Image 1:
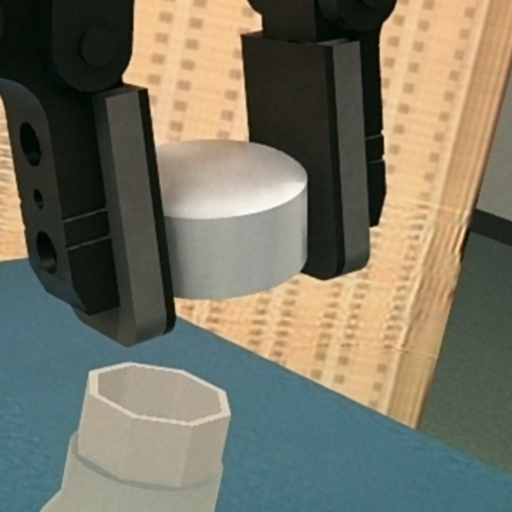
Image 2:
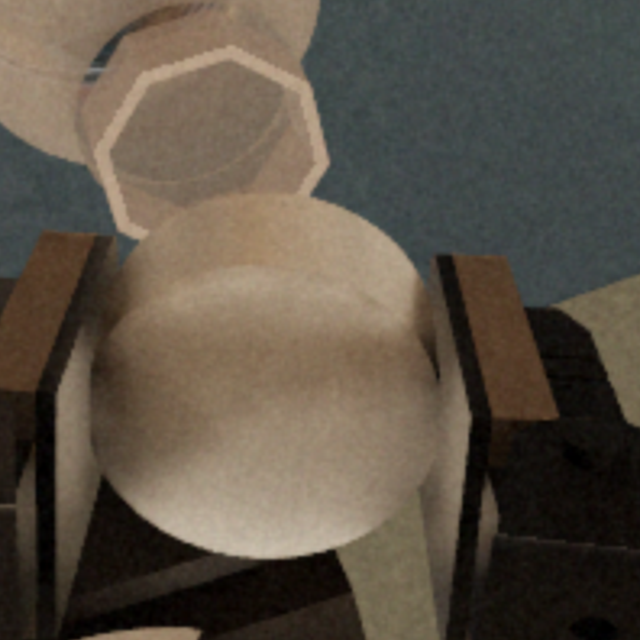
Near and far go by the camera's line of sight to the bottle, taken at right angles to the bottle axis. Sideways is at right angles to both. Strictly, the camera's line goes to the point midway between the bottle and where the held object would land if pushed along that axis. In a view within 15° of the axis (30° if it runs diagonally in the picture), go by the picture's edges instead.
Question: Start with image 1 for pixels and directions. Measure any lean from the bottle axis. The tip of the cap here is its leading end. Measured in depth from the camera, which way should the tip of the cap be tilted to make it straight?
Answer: Toward the camera

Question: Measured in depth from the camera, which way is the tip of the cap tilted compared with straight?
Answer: Away from the camera

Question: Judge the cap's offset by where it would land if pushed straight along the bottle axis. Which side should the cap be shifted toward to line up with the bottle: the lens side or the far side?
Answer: the far side

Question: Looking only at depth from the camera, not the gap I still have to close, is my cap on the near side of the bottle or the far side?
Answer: It's on the near side.

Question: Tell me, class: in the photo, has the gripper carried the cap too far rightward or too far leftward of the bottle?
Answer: It has carried it too far rightward.

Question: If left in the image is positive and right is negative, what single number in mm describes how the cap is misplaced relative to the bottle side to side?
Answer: -4 mm

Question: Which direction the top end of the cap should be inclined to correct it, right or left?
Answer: It should be inclined to the right.
